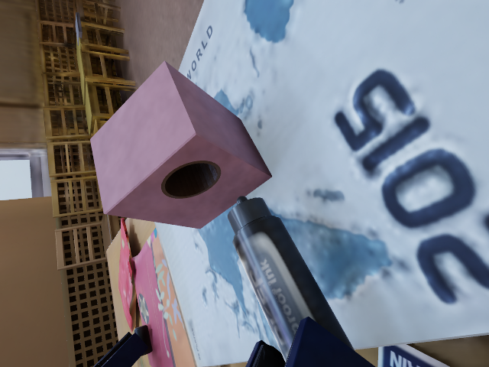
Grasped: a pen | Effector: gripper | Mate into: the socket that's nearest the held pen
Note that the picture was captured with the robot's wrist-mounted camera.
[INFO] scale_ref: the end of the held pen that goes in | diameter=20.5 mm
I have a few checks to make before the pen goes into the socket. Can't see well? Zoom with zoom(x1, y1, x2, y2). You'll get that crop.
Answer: zoom(170, 120, 400, 350)
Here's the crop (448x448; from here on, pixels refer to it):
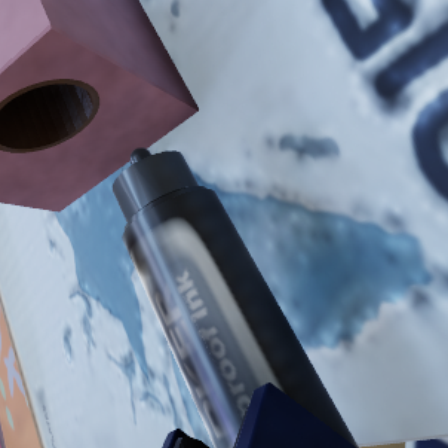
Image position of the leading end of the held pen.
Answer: [136, 149]
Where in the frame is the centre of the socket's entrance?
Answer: [43, 118]
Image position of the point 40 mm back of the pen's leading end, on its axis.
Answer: [229, 335]
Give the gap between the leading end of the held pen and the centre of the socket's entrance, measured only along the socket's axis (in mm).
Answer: 12.1 mm
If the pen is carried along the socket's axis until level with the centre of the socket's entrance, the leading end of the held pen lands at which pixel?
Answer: [115, 104]
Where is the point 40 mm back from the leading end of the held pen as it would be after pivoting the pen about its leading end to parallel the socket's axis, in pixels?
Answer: [223, 337]
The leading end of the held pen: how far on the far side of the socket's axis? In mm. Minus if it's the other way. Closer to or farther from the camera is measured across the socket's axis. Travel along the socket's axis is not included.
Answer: 5.8
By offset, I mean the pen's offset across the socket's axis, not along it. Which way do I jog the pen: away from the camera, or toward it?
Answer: toward
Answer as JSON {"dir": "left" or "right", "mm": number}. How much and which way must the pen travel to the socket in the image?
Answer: {"dir": "left", "mm": 15.1}
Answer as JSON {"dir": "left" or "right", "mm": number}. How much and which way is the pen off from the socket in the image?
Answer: {"dir": "right", "mm": 15.1}
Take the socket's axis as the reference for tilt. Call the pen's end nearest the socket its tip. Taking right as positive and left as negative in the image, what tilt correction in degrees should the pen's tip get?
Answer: 2°
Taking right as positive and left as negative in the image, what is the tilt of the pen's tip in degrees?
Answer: -2°
